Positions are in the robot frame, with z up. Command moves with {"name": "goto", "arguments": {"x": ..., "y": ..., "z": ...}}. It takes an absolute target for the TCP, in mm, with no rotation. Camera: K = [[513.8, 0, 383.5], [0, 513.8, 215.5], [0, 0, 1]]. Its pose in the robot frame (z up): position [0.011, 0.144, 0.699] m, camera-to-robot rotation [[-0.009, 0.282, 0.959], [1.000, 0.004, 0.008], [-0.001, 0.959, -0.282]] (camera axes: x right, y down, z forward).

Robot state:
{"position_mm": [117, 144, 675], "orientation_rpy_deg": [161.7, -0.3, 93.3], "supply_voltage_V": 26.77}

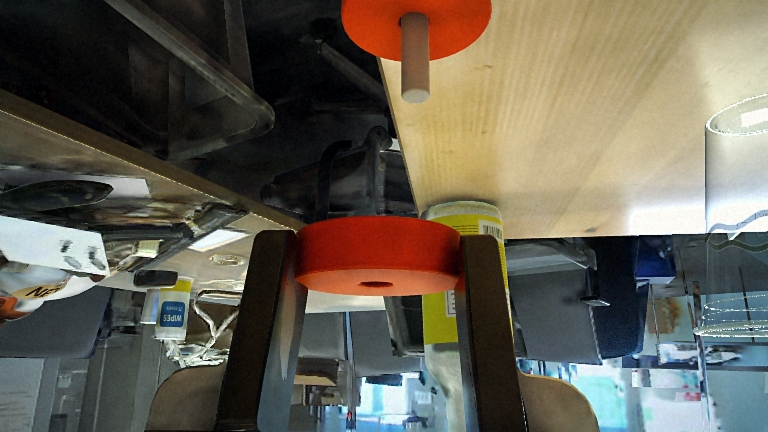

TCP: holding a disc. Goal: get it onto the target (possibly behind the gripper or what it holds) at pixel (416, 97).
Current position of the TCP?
[117, 144, 675]
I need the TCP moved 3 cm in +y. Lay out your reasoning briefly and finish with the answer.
Now at [117, 144, 675]
Move by [0, 30, 0]
x: 117 + 0 = 117
y: 144 + 30 = 174
z: 675 + 0 = 675
=> {"name": "goto", "arguments": {"x": 117, "y": 174, "z": 675}}
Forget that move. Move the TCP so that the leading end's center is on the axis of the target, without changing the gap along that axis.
{"name": "goto", "arguments": {"x": 115, "y": 153, "z": 675}}
